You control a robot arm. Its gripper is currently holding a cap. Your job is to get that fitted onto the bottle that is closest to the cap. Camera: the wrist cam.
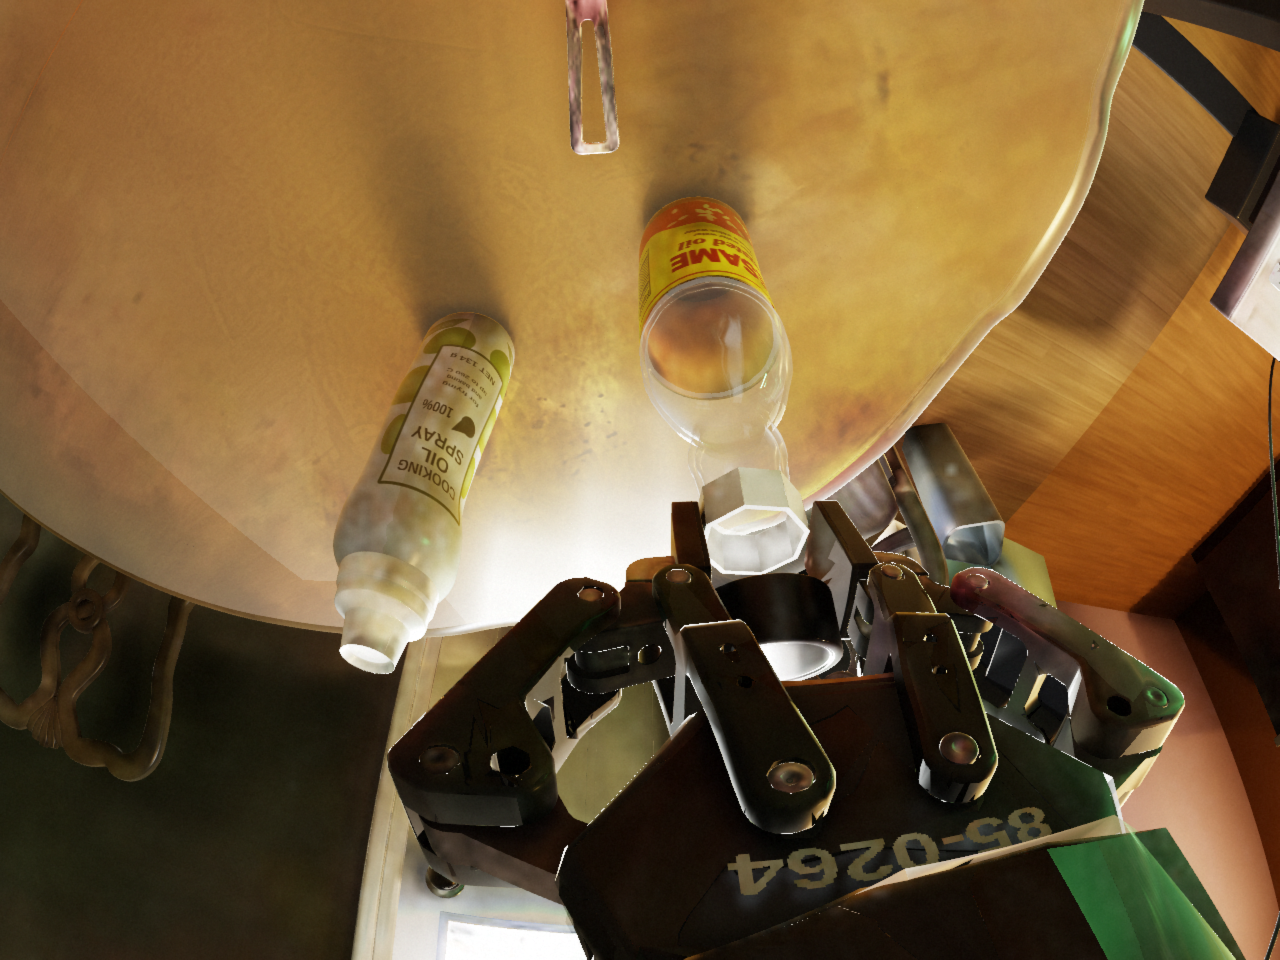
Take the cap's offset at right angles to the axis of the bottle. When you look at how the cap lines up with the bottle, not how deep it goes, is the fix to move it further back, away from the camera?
No
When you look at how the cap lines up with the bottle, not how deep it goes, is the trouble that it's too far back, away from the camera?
Yes
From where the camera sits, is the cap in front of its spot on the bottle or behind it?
behind
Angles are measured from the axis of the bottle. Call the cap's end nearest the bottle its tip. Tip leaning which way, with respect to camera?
Toward the camera.
